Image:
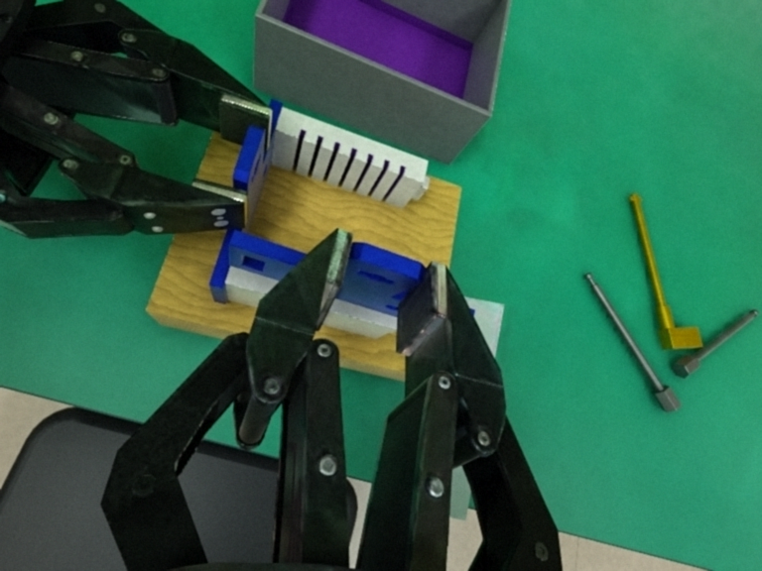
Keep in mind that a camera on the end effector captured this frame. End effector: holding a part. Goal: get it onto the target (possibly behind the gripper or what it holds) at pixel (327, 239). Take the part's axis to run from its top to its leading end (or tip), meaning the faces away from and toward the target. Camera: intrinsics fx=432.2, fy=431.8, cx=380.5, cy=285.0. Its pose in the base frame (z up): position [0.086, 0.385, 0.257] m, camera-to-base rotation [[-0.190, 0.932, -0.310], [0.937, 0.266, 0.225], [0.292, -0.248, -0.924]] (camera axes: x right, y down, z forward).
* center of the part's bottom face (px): (341, 293)
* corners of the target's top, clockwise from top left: (223, 101), (462, 186), (432, 380), (144, 311)
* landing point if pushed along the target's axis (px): (327, 309)
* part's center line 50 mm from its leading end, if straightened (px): (370, 261)
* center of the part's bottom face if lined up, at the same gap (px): (340, 212)
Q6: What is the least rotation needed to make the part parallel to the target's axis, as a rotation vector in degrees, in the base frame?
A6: [3, -4, 0]
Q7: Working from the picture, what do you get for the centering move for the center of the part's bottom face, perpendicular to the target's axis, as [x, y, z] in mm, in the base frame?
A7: [-38.9, -9.2, 0.0]
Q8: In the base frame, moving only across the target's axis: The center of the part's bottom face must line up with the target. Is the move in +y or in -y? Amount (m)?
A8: -y, 0.0092 m
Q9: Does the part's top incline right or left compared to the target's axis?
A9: right
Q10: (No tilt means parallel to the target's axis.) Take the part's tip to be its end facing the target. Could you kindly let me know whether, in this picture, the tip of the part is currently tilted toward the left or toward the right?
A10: The tip is tilted toward the left.
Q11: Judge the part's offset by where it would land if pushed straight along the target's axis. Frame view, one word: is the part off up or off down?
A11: down
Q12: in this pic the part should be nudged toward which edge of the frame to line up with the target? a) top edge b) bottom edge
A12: a
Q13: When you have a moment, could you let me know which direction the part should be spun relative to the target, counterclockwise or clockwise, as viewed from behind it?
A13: Counterclockwise
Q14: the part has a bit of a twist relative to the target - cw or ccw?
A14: cw
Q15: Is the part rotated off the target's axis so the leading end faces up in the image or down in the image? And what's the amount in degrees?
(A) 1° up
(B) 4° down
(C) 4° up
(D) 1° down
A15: C
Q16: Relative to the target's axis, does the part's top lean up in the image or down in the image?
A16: down
